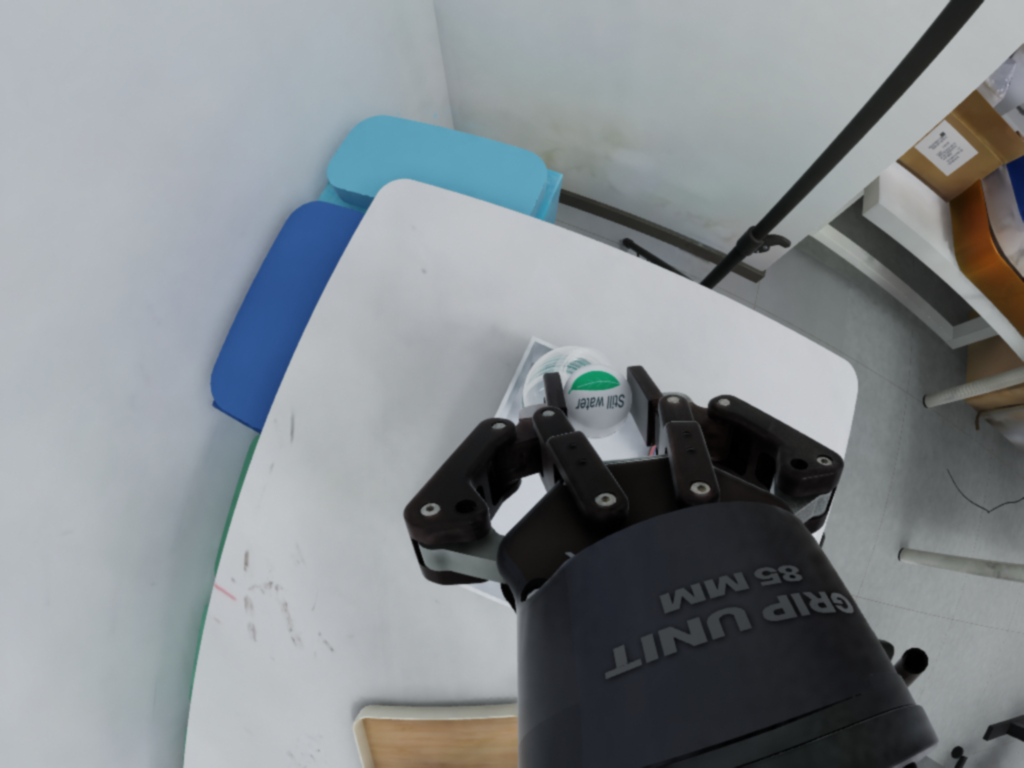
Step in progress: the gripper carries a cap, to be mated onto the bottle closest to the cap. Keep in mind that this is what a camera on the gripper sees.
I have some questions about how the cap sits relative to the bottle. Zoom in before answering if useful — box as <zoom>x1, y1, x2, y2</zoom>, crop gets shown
<zoom>460, 280, 690, 510</zoom>
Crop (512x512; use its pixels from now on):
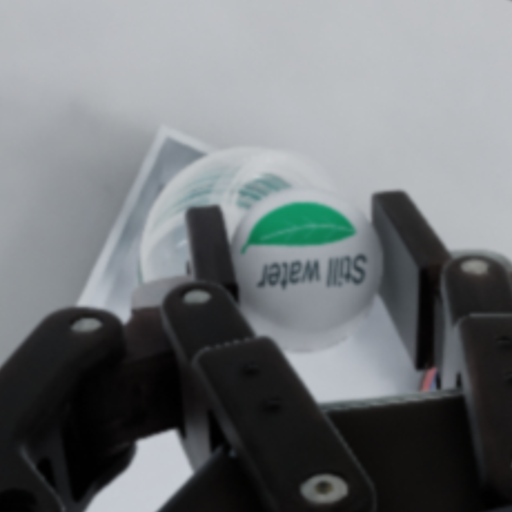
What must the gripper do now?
Tilt the cap's top 5° right and 12° toward the bottom of the picture, pivoting on its lower end. Shift the cap 1.6 mm left and 18.4 mm toward the top of the picture. Then slide it straight on.
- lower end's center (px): (300, 281)
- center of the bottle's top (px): (284, 204)
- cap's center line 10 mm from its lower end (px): (304, 265)
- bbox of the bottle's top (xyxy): [228, 149, 338, 260]
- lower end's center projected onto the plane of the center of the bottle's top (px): (293, 285)
